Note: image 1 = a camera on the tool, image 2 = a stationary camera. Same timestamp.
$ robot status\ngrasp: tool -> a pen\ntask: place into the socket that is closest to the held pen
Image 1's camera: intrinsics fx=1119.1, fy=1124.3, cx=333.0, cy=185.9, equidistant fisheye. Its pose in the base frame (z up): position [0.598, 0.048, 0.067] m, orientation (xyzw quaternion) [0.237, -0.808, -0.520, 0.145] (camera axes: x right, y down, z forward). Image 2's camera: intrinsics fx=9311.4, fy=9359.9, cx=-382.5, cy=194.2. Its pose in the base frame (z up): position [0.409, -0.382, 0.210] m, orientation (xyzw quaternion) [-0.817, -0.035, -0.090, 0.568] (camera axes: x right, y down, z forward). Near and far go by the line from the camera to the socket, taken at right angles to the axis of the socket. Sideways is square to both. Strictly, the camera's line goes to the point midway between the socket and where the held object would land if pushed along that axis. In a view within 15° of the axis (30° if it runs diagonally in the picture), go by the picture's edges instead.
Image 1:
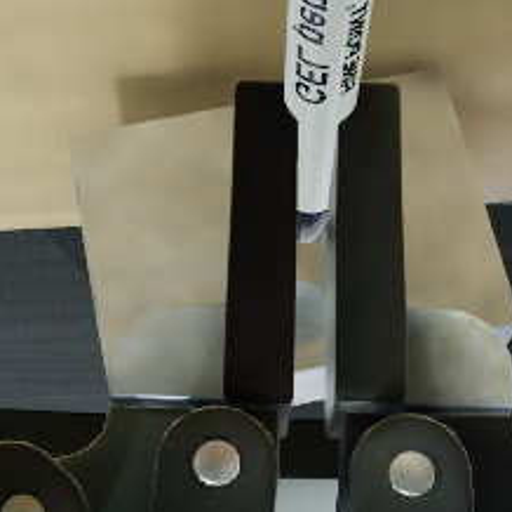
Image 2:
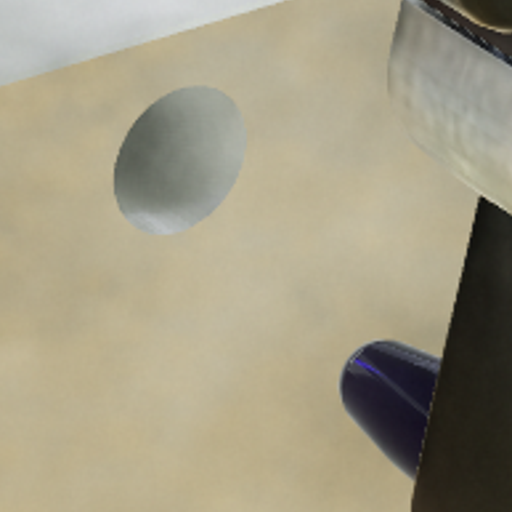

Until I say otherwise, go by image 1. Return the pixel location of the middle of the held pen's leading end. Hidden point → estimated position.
(306, 228)

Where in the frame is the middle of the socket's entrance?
(298, 312)

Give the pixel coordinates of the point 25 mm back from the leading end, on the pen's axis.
(315, 149)

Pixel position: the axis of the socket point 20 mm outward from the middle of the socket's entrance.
(302, 269)

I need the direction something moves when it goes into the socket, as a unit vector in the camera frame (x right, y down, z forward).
[-0.06, 0.42, 0.91]

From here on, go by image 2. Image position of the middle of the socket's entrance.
(180, 160)

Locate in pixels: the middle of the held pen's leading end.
(364, 371)

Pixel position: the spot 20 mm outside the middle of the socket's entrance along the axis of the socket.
(353, 278)

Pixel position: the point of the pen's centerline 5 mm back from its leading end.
(408, 402)

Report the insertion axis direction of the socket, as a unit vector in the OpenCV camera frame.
[-0.52, -0.39, 0.77]

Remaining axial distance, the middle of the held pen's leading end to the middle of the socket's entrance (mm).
23.6 mm

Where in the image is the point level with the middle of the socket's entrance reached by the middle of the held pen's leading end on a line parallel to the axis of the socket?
(160, 229)

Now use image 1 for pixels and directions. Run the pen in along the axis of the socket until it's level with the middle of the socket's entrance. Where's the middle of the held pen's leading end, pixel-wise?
(301, 283)

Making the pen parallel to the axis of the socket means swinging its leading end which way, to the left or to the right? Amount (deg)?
1° right
